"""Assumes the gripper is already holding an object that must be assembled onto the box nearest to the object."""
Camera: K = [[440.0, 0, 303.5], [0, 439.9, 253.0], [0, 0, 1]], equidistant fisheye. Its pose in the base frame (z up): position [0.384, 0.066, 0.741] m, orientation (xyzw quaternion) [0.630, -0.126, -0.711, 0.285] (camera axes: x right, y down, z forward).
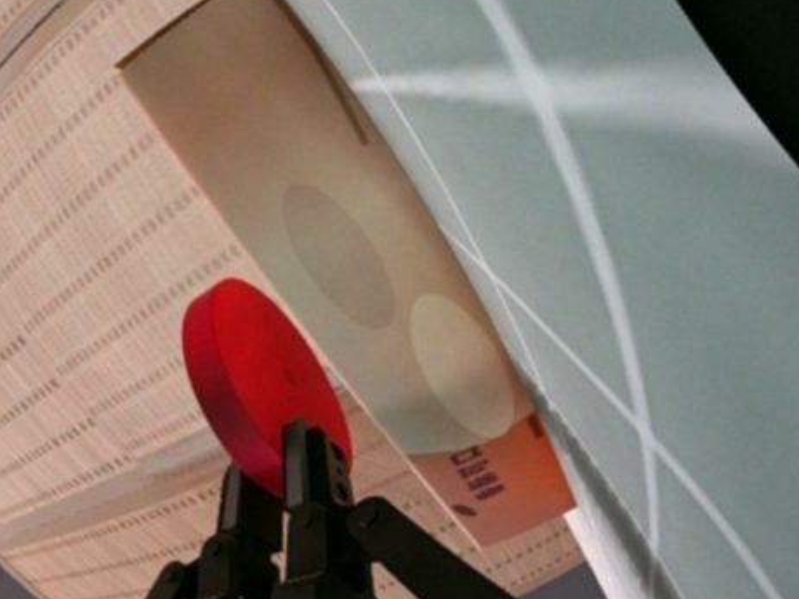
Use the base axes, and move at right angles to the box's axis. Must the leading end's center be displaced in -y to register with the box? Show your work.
Move down in the image ≈ -6.2 mm, along [0.39, -0.92, 0.00]
Move away from the camera ≈ -4.0 mm, along [-0.92, -0.39, 0.00]
y: -6.2 × -0.92 + -4.0 × -0.39 = 7.3 mm
Final answer: No
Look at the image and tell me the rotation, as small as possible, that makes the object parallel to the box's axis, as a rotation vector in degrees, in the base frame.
[0, 0, 0]
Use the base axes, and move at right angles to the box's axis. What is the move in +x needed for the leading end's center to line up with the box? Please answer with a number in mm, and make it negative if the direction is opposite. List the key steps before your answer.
Move down in the image ≈ -6.2 mm, along [0.39, -0.92, 0.00]
Move away from the camera ≈ -4.0 mm, along [-0.92, -0.39, 0.00]
x: -6.2 × 0.39 + -4.0 × -0.92 = 1.3 mm
Final answer: 1.3
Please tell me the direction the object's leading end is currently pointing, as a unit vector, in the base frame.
[0.01, 0.00, -1.00]
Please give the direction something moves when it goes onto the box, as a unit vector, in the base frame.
[0.00, 0.00, -1.00]
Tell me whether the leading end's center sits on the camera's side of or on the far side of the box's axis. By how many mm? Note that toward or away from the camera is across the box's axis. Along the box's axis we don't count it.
Unclear from this view: probably between 1.0 mm to the camera's side and 14.0 mm to the far side. I'd look again from closer, or from another side.
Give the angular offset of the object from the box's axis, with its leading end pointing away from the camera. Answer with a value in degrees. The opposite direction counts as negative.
0
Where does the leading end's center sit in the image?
[290, 377]
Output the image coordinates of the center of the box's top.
[341, 330]
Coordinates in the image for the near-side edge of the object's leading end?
[244, 406]
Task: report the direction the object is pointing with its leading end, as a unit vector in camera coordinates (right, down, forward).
[0.82, -0.54, -0.18]
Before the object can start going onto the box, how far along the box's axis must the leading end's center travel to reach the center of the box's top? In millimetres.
29.1 mm
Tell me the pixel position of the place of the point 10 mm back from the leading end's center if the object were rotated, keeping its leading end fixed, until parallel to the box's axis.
[270, 388]
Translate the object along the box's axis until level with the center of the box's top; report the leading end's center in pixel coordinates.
[351, 342]
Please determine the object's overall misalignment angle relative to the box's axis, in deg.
0
